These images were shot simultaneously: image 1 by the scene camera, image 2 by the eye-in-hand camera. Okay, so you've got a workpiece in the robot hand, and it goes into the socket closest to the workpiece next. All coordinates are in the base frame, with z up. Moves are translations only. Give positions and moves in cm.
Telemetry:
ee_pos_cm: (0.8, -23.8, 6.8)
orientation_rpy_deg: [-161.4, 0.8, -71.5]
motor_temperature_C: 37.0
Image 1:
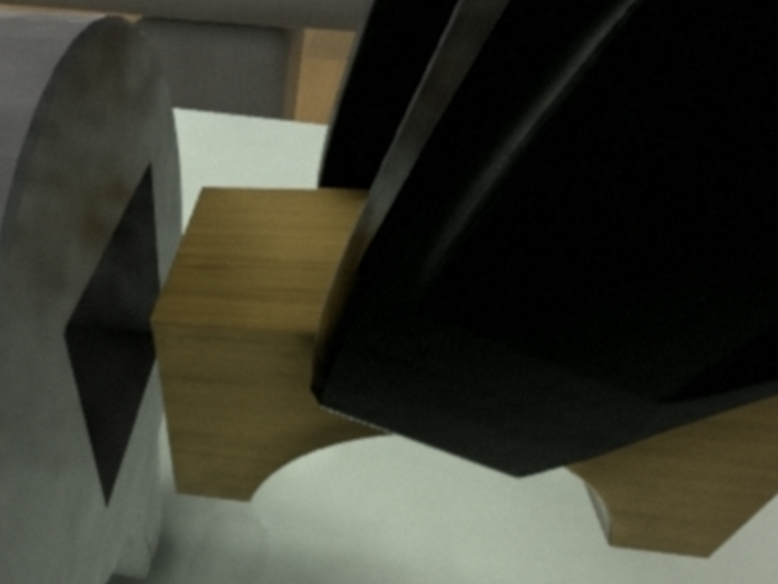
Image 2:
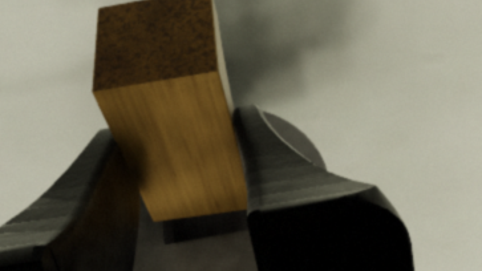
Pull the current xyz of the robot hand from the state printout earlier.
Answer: (0.8, -23.8, 6.8)
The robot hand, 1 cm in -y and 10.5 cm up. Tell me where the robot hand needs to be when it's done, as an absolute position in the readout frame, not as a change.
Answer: (0.8, -24.8, 17.3)
